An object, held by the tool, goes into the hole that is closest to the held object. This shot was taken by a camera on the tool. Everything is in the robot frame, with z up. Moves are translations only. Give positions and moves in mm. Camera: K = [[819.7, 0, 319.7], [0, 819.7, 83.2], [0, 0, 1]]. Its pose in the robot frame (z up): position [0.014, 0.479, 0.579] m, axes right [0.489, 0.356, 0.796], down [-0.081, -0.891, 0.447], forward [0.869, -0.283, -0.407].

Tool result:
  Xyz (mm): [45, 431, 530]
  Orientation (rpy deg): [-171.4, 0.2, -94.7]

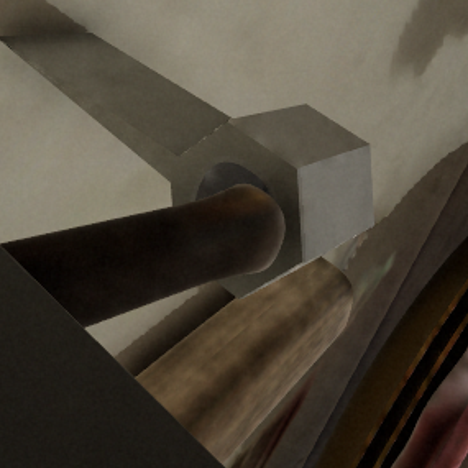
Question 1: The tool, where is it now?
[45, 431, 530]
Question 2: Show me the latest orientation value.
[-171.4, 0.2, -94.7]
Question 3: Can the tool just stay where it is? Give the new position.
[45, 431, 530]
